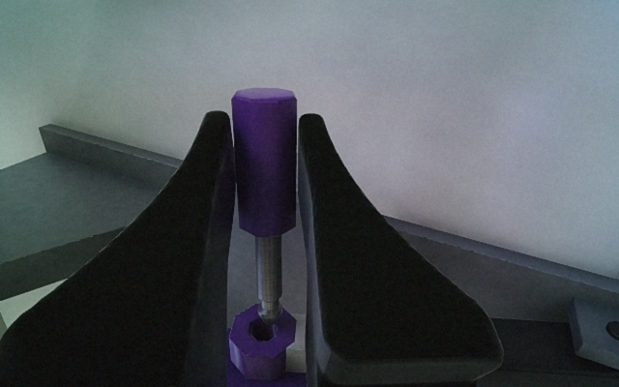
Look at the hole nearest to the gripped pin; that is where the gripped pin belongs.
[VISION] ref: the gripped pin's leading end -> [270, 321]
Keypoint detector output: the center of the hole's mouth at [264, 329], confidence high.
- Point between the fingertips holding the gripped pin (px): [266, 128]
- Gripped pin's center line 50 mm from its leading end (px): [266, 185]
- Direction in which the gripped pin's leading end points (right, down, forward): [-0.03, 0.90, 0.43]
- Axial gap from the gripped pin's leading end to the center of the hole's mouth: 3 mm
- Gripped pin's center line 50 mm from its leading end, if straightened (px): [267, 191]
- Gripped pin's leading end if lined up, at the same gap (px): [263, 321]
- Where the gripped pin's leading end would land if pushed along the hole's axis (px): [270, 328]
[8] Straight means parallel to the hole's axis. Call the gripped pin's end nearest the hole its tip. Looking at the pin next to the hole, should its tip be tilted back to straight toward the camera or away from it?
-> Its tip should be tilted back away from the camera.
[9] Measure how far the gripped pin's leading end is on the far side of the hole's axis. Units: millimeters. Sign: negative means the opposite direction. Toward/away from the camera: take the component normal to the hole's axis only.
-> 0
